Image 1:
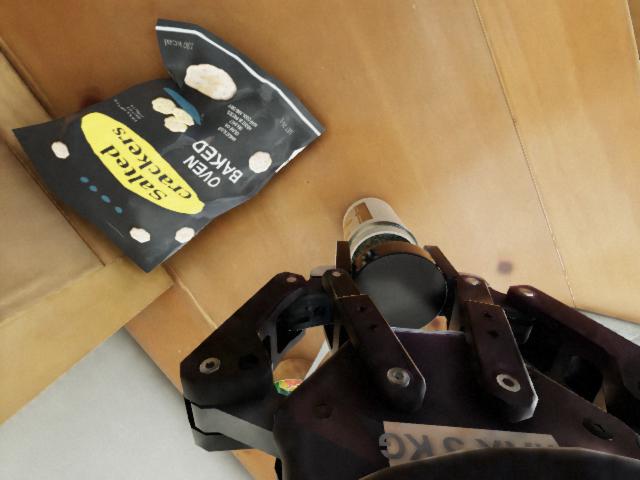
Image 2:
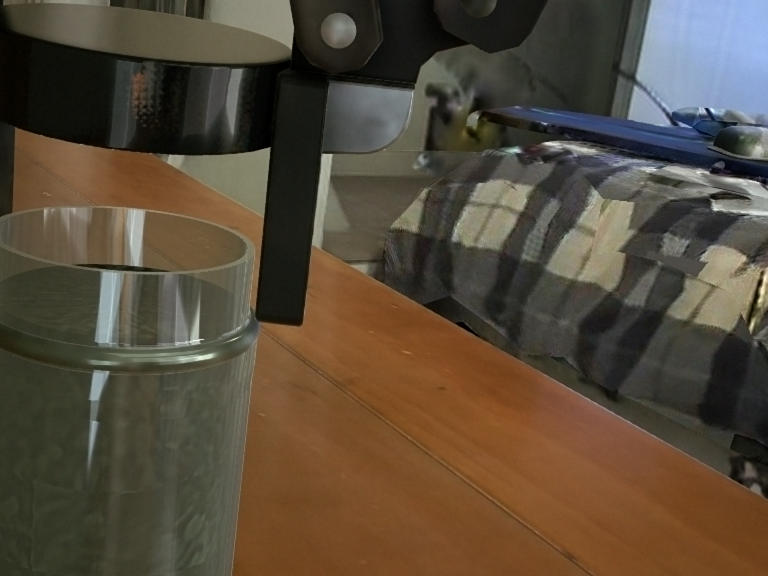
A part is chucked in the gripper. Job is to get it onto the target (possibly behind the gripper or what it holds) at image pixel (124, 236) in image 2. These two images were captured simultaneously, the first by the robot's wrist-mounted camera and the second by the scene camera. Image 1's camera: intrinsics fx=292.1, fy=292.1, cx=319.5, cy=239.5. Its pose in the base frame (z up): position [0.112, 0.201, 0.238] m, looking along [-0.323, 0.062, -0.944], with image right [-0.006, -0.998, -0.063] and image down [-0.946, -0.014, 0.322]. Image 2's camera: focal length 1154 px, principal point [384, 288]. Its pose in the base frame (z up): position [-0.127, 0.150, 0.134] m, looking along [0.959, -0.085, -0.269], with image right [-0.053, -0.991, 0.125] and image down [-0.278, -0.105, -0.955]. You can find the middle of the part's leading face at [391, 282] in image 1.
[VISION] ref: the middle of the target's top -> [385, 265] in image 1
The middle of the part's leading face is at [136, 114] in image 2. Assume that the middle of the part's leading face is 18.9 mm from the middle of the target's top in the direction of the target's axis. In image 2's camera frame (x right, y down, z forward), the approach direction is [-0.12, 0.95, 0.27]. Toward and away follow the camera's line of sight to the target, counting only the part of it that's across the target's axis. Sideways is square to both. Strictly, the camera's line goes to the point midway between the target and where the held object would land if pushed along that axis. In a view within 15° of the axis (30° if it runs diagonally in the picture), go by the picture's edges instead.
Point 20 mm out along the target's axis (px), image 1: [391, 282]
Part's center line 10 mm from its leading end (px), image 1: [396, 294]
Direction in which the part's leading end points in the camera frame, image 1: [0.04, -0.39, 0.92]
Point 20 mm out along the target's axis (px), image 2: [133, 106]
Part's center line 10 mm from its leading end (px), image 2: [142, 47]
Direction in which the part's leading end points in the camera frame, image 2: [-0.15, 0.93, 0.34]
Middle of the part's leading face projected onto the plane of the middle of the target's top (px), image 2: [128, 238]
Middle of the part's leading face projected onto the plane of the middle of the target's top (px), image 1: [386, 266]
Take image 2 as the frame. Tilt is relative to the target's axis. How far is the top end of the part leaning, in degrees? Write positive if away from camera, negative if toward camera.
-4.3°
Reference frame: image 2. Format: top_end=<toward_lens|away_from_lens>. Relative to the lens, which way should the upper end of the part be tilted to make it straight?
top_end=away_from_lens
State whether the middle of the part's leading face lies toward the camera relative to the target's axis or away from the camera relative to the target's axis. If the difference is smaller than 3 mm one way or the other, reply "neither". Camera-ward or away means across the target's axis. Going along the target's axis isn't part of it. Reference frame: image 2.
neither
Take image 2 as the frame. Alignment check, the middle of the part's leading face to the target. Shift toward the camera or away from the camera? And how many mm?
Away, 1 mm
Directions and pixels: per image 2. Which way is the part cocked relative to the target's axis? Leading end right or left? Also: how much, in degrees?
Left, 0.9 degrees
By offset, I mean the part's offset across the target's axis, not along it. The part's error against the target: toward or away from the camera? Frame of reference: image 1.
Away
